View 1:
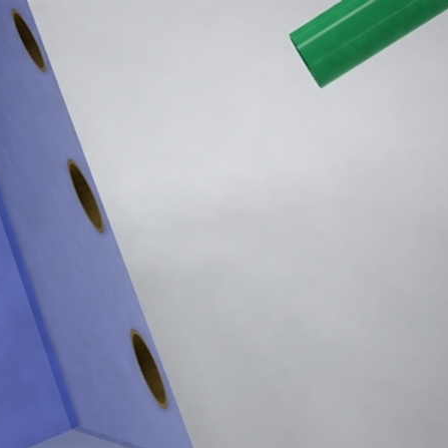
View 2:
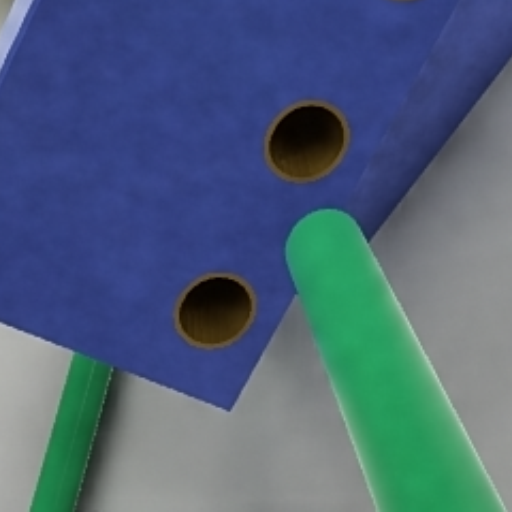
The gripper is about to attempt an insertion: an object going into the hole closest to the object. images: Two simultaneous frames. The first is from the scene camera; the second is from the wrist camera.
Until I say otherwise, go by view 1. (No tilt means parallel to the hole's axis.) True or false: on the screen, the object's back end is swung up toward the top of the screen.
True
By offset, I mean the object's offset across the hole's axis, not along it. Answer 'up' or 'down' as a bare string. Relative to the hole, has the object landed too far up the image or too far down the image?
up
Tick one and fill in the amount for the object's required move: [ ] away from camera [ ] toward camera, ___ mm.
Away from camera, 1.7 mm
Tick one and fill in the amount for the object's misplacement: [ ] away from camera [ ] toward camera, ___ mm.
Toward camera, 1.7 mm
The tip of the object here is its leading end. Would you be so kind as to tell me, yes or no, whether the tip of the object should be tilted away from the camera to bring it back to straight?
Yes
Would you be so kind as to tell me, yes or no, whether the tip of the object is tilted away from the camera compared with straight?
No
